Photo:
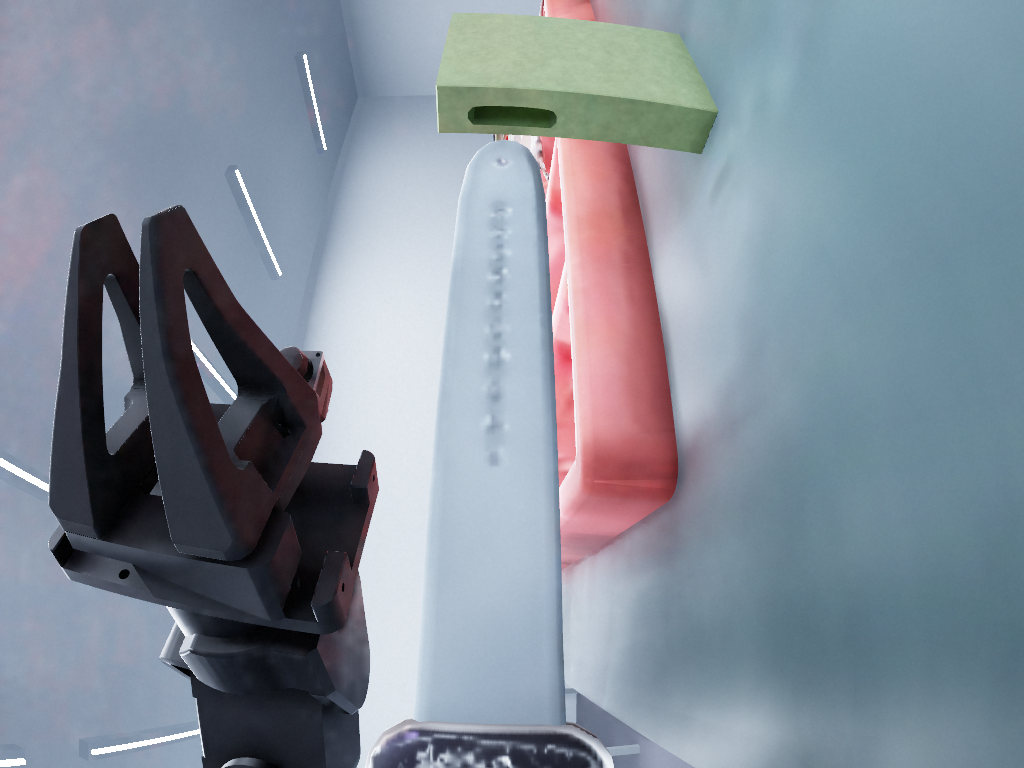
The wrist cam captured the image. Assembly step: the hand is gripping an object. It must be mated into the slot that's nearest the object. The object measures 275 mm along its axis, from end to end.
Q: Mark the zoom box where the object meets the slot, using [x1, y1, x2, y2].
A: [290, 100, 660, 470]
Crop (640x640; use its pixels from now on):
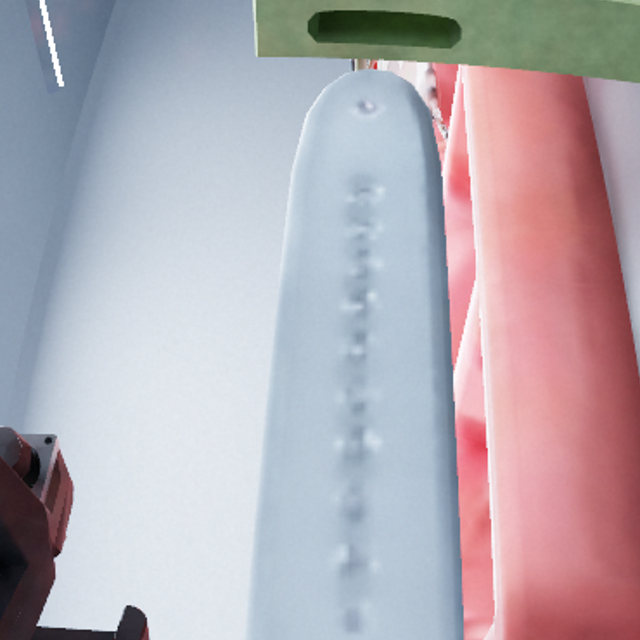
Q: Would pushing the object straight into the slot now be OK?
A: Not yet. Tilt the object's tail end 4° further from the camera, pivoting on its leading end. Shift the object 2.3 mm to the right and 3.4 mm nearer to the camera. Then slide it straight in.
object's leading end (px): (369, 74)
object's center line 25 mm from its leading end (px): (365, 173)
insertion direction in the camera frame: [0.00, -0.89, 0.45]
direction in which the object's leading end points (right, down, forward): [0.01, -0.86, 0.51]
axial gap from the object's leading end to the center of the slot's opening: 8.4 mm
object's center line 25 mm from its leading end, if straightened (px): (366, 182)
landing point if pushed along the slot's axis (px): (370, 44)
